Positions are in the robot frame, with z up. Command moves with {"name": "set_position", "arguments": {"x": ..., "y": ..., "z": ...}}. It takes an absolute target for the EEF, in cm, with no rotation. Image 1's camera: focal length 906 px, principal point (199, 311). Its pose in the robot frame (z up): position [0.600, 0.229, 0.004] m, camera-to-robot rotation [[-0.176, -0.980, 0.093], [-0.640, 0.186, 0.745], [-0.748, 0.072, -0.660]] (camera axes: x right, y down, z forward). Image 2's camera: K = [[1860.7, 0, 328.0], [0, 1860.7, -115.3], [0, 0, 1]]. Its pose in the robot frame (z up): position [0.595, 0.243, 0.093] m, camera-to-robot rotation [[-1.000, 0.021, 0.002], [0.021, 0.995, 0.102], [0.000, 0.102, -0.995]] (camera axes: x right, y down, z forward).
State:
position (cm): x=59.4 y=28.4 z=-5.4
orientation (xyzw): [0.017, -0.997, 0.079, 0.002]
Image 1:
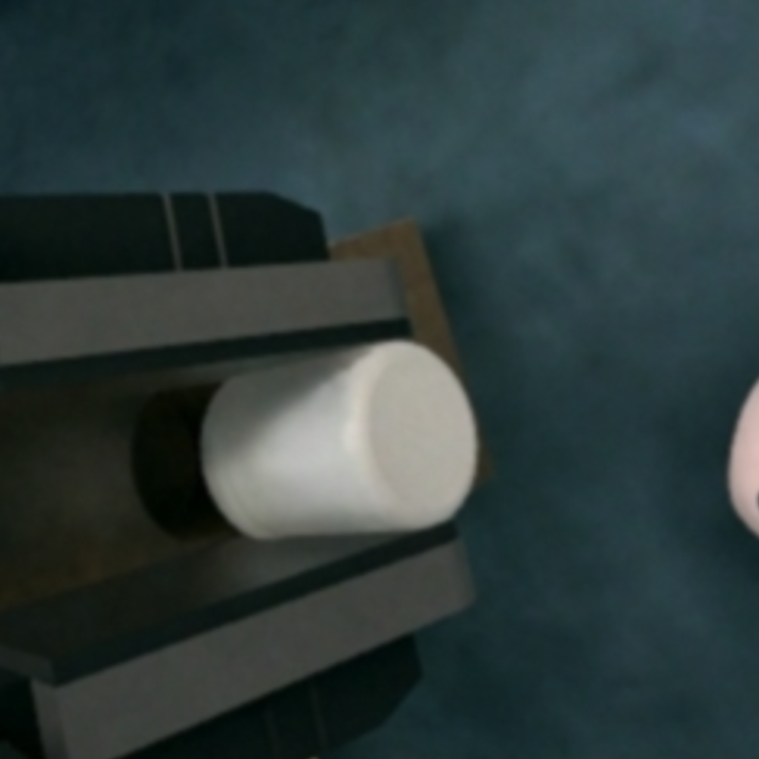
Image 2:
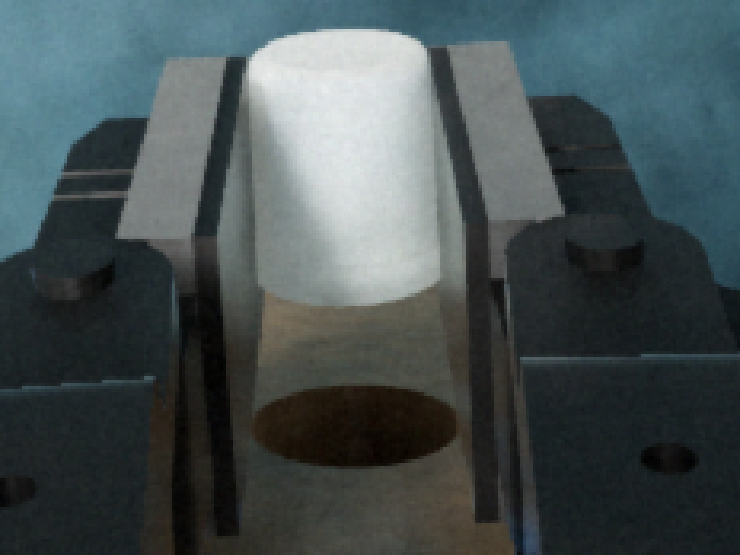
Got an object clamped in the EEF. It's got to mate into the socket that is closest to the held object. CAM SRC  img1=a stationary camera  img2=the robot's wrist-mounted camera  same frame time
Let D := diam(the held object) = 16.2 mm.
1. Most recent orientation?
[0.017, -0.997, 0.079, 0.002]
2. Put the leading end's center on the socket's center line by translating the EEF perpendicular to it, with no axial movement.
{"name": "set_position", "arguments": {"x": 59.4, "y": 28.4, "z": -5.8}}
